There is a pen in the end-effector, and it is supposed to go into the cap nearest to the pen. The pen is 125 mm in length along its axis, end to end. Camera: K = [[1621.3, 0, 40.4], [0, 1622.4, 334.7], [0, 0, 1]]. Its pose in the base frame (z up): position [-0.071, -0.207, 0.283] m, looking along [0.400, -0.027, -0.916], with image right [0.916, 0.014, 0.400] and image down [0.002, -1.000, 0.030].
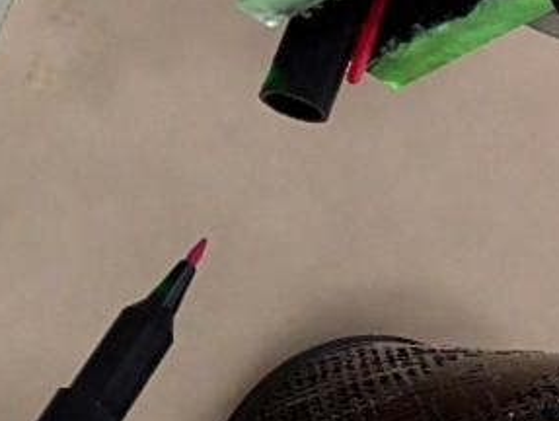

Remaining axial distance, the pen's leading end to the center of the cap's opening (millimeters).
24 mm
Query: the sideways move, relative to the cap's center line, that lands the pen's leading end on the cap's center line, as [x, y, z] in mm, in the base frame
[6.0, -2.5, -2.1]
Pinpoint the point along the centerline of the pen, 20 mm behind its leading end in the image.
[132, 348]
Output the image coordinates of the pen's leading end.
[206, 238]
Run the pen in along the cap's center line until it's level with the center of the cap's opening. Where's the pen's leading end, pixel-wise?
[266, 86]
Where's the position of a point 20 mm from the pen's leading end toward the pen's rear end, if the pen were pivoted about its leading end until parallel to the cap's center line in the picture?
[155, 368]
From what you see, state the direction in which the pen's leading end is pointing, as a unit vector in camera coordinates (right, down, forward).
[0.54, -0.78, 0.32]
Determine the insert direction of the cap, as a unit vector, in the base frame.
[0.39, 0.92, 0.01]
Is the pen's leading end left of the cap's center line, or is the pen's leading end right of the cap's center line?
left
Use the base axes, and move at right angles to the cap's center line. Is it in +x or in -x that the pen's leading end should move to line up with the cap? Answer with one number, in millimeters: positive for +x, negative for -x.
6
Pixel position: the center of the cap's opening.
[293, 107]
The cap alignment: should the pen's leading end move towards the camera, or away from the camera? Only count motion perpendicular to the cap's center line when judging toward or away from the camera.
away
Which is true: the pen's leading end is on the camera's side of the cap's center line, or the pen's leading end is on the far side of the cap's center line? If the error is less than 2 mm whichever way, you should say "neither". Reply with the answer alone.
camera's side
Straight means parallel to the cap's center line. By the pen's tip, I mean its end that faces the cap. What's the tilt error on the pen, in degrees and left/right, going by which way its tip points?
11° right
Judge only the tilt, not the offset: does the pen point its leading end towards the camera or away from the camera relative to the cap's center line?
away
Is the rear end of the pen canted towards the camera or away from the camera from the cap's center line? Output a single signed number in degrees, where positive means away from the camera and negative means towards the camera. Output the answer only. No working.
-13
